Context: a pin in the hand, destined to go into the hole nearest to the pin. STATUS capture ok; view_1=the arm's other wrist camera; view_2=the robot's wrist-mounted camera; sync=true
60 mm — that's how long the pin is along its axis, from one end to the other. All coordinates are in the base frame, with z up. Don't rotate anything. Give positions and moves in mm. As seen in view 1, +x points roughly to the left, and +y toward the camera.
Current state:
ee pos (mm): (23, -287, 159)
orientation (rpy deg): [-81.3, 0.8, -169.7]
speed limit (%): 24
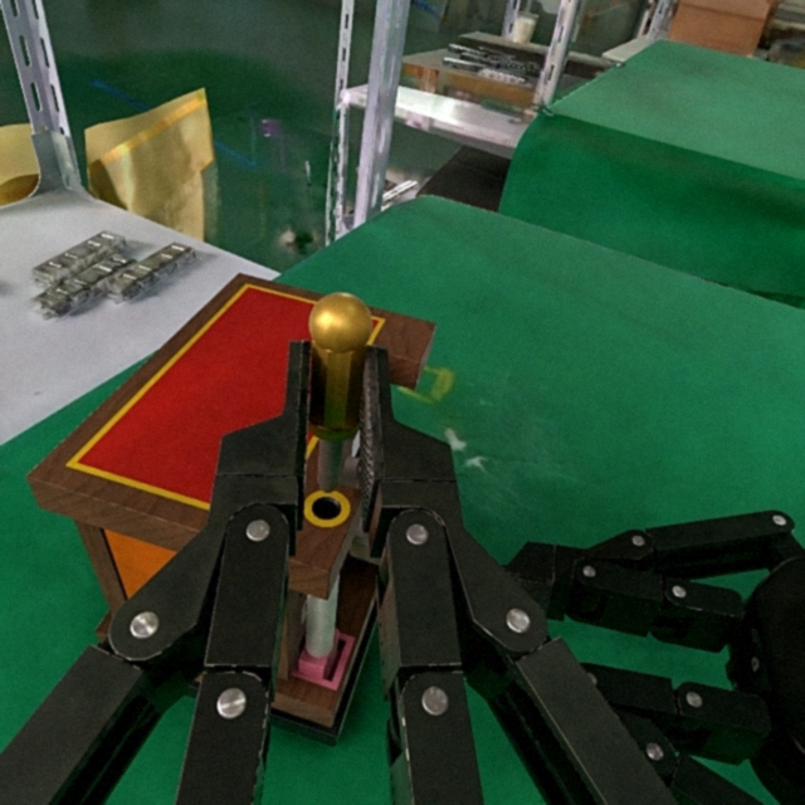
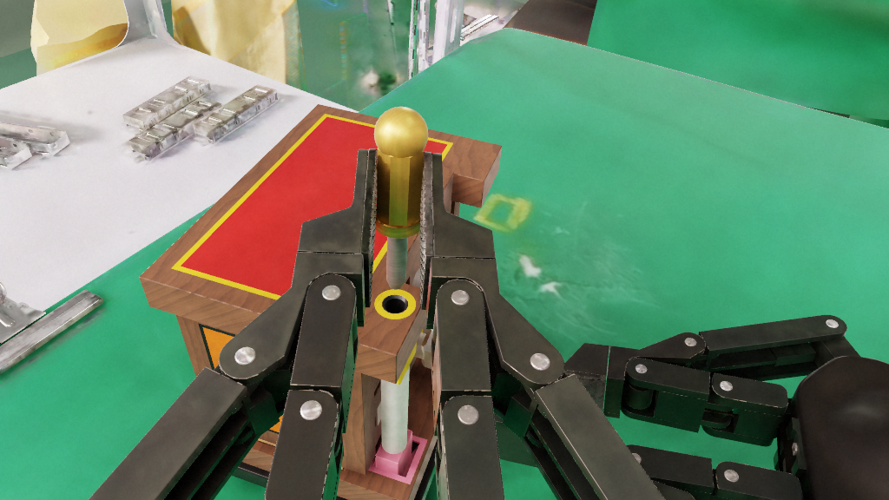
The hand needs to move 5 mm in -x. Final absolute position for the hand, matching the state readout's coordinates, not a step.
(18, -287, 159)
